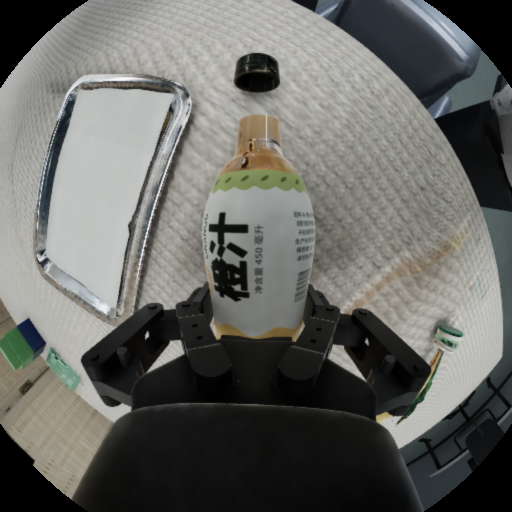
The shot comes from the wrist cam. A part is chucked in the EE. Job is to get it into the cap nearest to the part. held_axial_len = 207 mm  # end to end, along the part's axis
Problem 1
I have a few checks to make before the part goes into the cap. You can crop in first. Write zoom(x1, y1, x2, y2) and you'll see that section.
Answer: zoom(110, 10, 380, 280)
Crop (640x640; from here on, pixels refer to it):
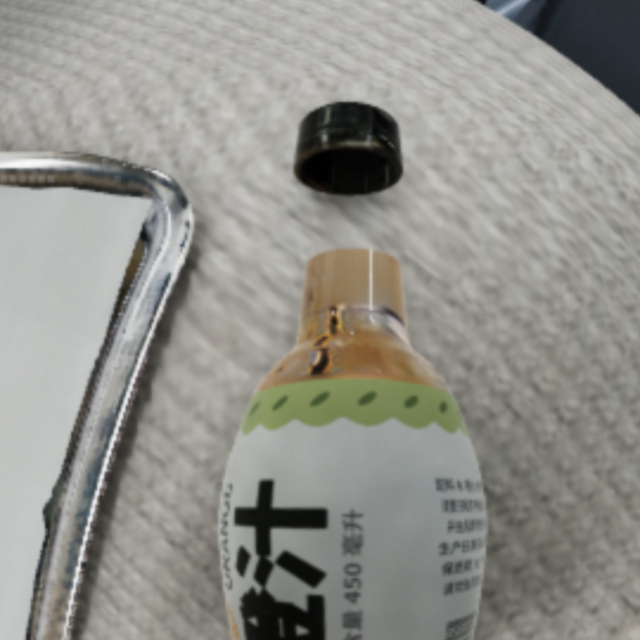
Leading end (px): (353, 268)
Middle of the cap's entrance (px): (348, 173)
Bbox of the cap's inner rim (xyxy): [298, 148, 397, 194]
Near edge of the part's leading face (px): (353, 247)
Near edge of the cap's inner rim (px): (348, 147)
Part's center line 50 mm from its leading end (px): (353, 444)
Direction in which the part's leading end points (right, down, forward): [0.00, -0.98, -0.19]
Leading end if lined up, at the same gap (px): (346, 271)
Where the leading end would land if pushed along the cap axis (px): (354, 169)
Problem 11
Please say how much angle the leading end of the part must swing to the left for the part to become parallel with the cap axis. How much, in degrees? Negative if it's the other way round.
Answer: -1
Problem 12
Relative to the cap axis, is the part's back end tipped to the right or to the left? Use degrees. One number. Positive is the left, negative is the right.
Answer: -1
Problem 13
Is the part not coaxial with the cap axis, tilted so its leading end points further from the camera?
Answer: Yes
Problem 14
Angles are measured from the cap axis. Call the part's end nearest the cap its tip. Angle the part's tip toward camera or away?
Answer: toward
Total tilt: 4 degrees
